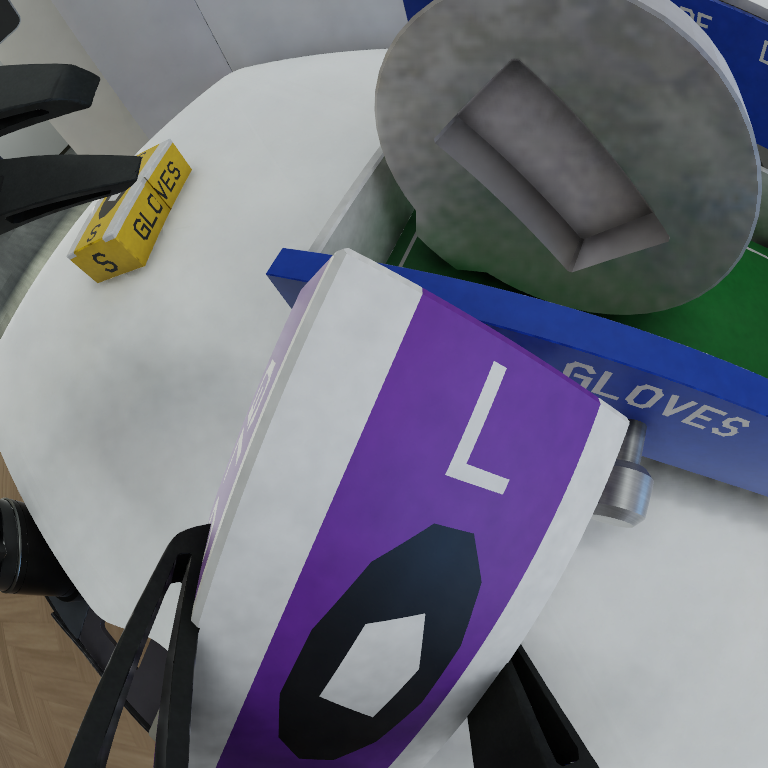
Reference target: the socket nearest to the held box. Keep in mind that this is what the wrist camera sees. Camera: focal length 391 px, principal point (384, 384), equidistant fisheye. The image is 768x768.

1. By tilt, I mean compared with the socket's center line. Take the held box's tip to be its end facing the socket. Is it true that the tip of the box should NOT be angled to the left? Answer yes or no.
yes

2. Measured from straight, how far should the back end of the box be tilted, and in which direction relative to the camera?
12.9°, toward the camera

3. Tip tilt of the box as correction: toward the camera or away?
As correction, the tip should be tilted 12.9° away from the camera.

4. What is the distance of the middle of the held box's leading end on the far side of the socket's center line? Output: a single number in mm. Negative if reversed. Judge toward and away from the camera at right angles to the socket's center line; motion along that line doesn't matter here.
-4

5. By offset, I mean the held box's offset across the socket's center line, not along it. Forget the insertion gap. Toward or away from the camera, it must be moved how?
Away from the camera

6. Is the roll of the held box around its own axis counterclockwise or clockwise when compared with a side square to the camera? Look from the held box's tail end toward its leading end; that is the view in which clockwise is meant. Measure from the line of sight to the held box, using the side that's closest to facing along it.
clockwise

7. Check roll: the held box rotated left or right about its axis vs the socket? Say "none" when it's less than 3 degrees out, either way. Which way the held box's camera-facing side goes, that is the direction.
none
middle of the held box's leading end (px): (464, 346)
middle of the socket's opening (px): (552, 181)
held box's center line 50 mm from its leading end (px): (369, 558)
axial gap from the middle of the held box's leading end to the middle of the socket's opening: 66 mm
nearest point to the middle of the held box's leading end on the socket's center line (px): (462, 354)
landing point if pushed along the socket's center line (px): (555, 171)
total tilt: 14.3 degrees
